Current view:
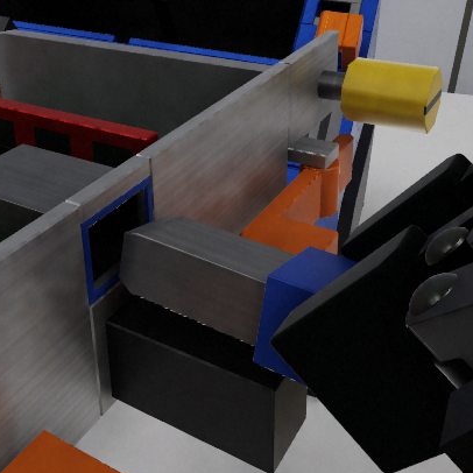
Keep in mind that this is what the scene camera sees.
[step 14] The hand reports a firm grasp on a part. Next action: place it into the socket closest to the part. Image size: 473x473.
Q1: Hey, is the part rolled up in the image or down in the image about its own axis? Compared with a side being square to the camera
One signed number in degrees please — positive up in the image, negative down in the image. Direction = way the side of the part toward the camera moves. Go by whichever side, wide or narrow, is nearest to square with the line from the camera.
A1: -26
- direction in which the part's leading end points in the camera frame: [-0.82, -0.21, 0.53]
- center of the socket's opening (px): (122, 238)
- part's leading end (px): (140, 246)
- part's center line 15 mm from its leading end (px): (228, 280)
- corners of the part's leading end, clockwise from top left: (121, 230), (163, 213), (157, 261), (115, 282)
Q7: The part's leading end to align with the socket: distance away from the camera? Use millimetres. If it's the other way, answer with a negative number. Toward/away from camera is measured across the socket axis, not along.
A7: -0.4
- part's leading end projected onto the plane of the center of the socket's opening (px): (122, 240)
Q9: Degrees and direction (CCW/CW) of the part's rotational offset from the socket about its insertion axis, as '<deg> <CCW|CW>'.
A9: 14 CW
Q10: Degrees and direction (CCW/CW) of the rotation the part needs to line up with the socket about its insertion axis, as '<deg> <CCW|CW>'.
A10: 14 CCW
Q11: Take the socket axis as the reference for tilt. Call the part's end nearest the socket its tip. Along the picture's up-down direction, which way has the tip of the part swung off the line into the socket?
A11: Upward
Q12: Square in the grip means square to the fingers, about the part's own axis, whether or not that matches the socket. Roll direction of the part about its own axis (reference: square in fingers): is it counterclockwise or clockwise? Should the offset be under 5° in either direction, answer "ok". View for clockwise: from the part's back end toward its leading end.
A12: clockwise
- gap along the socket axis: 3.3 mm
